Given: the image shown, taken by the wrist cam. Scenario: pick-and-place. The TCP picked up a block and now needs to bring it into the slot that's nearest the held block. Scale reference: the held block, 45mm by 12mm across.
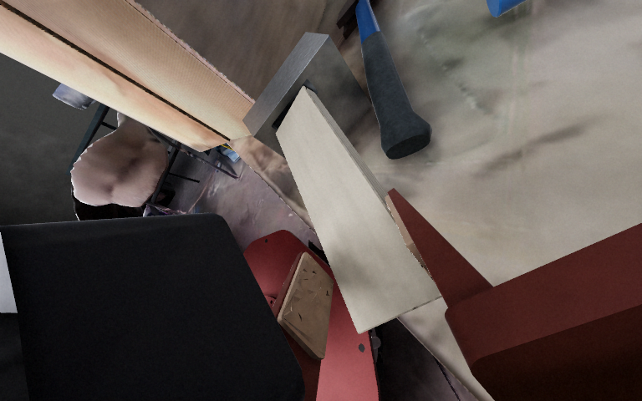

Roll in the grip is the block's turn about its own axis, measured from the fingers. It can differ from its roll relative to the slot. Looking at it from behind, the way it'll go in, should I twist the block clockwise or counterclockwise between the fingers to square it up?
clockwise

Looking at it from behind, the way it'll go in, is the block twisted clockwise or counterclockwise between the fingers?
counterclockwise

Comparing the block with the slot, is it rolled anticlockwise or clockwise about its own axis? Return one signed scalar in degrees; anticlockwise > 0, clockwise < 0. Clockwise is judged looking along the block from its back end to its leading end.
15

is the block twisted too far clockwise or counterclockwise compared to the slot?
counterclockwise

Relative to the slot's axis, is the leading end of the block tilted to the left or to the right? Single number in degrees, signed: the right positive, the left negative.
6

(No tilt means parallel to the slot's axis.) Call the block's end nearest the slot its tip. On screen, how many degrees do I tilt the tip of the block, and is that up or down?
12°, down

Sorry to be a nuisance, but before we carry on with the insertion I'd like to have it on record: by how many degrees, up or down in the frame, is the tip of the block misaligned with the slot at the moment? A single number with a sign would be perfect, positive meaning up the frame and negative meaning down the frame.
+12°
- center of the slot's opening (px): [294, 109]
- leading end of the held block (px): [294, 114]
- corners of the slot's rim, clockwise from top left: [307, 78], [318, 92], [283, 136], [270, 126]
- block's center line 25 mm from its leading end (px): [303, 131]
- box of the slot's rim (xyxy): [270, 78, 318, 136]
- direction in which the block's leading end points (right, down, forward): [-0.36, -0.76, 0.54]
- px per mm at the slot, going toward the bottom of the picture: 1.2
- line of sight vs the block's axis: 34°
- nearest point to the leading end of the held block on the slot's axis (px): [299, 112]
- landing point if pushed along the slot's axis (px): [289, 110]
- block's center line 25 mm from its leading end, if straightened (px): [306, 124]
